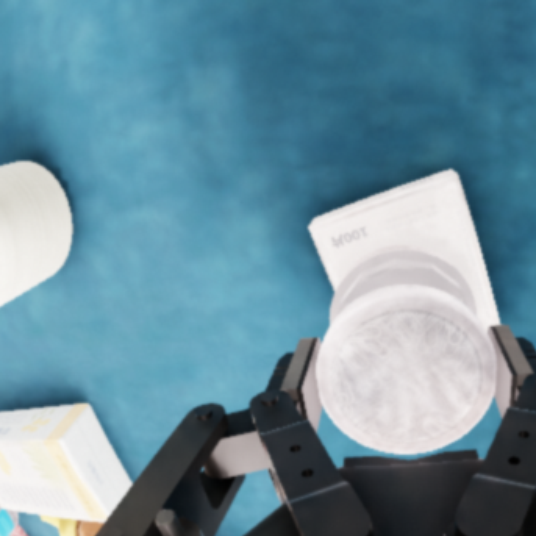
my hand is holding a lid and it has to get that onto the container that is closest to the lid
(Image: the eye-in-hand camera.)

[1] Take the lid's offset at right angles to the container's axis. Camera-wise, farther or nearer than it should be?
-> Farther
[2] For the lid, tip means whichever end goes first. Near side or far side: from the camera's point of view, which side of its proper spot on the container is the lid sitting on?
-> Far side
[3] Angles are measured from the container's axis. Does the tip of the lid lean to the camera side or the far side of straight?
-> It leans to the far side, by 5°.
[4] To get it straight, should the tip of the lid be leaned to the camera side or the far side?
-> Lean it 5° to the camera side.
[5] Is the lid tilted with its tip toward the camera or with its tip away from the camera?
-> It's tilted 5° with its tip away from the camera.
